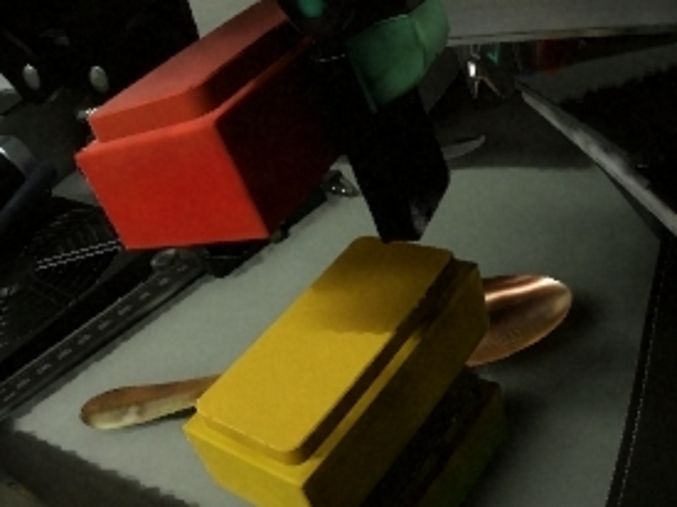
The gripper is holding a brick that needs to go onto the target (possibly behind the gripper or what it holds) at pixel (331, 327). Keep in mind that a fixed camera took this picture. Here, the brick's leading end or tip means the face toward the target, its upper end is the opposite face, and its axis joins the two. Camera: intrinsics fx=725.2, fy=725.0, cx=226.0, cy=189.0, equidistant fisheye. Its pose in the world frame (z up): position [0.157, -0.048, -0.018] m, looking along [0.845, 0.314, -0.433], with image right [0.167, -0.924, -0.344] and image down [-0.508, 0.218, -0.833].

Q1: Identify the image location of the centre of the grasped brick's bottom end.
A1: (287, 148)
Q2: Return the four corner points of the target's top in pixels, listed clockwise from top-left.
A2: (358, 232), (461, 250), (291, 456), (186, 406)
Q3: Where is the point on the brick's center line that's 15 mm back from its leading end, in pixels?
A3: (254, 76)
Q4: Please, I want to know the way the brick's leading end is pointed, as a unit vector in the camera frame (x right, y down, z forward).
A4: [0.42, 0.85, 0.32]
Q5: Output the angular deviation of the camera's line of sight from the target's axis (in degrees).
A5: 51
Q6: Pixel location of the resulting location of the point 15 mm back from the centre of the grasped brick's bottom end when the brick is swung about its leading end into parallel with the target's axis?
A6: (261, 75)
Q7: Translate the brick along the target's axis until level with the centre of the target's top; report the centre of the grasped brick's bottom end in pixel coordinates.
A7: (338, 293)
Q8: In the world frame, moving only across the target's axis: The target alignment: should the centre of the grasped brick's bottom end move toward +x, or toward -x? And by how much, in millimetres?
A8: 10.6 mm -x
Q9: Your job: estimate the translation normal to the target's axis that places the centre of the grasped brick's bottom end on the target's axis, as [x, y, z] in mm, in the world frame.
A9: [-10.6, 1.1, 0.0]
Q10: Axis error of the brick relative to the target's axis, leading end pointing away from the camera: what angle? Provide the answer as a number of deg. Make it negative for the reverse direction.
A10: -6
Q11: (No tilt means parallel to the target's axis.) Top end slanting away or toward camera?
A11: away
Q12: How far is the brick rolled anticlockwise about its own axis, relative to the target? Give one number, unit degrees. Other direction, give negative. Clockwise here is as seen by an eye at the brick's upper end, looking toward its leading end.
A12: 11
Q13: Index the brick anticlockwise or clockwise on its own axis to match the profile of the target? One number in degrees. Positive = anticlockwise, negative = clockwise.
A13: -11
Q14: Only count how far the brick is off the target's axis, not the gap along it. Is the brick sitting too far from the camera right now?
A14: Yes
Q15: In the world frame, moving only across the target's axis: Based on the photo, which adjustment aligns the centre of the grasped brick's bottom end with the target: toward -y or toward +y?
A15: +y
